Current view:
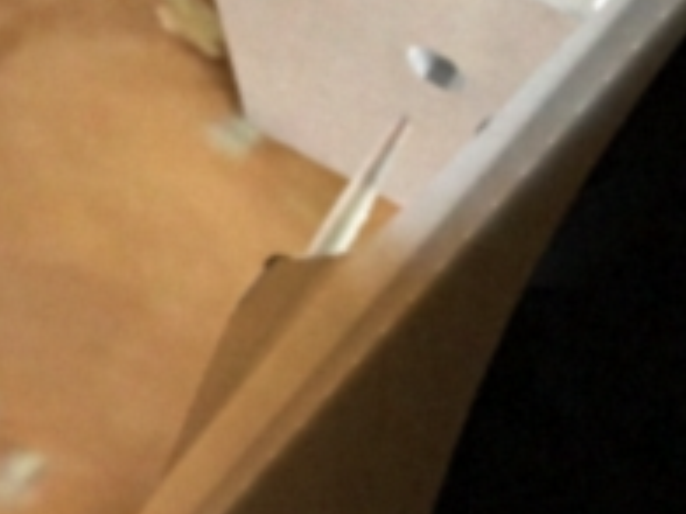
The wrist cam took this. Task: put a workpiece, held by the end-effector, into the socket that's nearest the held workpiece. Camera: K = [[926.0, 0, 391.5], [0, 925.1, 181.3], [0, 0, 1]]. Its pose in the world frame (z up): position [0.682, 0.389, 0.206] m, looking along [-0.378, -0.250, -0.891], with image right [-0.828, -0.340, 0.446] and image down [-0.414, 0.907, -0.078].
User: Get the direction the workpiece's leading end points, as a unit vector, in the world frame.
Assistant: [-0.19, -0.98, -0.04]
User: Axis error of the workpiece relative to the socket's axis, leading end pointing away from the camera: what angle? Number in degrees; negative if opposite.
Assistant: 2.6
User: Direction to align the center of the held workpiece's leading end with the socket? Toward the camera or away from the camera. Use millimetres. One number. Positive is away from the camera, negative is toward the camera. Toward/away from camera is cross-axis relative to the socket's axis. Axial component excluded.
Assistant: -1.6
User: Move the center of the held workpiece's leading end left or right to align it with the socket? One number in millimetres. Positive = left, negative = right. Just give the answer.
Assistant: -0.2
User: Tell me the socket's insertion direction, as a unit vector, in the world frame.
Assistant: [-0.18, -0.98, 0.00]
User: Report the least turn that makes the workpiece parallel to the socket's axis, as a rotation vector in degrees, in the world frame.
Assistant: [-2, 0, 1]
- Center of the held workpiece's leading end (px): (407, 115)
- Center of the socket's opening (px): (436, 70)
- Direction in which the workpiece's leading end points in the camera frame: [0.47, -0.81, 0.36]
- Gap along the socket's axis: 7.4 mm
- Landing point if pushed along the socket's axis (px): (432, 73)
